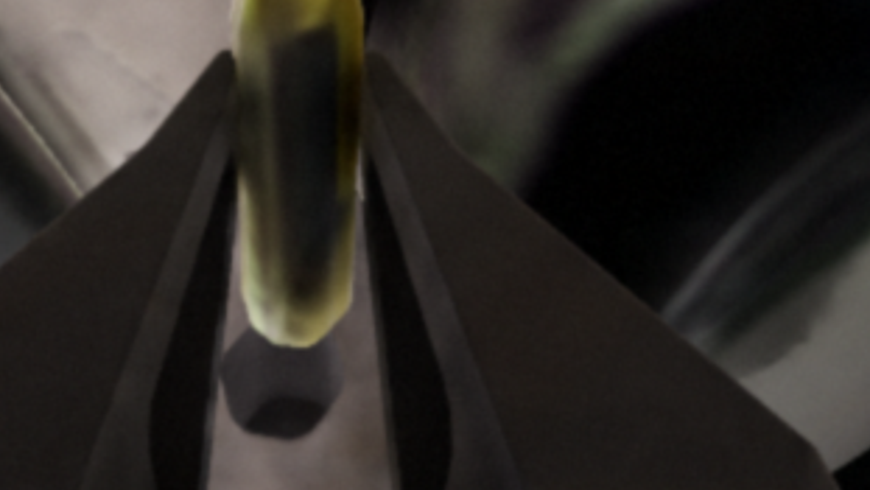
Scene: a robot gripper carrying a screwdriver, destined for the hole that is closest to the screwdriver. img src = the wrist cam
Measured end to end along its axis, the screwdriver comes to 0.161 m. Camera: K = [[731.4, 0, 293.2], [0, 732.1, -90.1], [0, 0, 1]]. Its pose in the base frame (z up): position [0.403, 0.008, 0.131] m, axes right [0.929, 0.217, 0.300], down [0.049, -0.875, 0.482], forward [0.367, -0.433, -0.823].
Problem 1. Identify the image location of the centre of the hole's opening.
(282,370)
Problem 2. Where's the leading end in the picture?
(296,316)
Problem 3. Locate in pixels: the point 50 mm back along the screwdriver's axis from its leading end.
(295,89)
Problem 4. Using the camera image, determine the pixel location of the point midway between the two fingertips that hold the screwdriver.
(300,79)
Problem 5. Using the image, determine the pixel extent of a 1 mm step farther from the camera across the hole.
5.6
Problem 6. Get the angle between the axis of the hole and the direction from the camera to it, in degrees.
27°
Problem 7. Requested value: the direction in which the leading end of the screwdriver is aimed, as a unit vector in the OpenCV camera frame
[0.00, 0.92, 0.38]
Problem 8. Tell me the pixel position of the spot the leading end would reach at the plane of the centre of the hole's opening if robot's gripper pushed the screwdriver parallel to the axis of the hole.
(298,355)
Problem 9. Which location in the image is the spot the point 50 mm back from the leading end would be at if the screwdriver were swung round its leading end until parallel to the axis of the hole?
(291,121)
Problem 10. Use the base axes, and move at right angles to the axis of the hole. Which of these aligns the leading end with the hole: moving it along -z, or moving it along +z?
+z
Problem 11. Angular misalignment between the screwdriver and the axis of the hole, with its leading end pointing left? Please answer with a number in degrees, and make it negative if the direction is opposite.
1
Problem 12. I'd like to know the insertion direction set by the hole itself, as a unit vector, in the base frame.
[0.25, -0.97, 0.00]
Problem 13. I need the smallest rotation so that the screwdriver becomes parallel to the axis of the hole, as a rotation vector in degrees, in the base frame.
[7, 2, 3]
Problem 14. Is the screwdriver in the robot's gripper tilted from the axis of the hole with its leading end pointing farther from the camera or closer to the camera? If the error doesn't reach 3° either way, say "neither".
Closer
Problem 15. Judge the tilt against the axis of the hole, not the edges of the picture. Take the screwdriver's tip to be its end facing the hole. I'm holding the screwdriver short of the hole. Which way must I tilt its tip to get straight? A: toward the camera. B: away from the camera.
B
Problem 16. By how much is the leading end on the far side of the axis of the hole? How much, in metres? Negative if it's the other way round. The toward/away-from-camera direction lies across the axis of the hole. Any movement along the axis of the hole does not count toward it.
0.0025
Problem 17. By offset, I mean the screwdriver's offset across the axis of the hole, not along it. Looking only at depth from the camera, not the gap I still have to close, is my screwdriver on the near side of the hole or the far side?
It's on the far side.
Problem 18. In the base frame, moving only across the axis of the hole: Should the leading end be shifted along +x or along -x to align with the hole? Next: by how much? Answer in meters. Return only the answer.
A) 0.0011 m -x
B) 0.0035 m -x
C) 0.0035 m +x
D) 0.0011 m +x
B
